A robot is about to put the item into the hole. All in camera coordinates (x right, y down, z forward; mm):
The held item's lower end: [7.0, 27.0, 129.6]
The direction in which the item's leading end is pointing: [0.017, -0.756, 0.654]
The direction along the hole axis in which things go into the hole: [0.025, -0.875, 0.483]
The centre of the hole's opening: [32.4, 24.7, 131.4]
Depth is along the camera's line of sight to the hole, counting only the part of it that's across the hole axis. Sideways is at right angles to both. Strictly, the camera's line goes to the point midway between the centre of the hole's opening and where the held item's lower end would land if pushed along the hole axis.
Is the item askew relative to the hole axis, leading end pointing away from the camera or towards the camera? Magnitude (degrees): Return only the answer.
12° away
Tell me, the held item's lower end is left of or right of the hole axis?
left
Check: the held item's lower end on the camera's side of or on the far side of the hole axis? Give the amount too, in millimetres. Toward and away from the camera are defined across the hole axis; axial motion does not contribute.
4.1 mm to the camera's side
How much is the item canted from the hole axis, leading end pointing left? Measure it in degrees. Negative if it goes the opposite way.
2
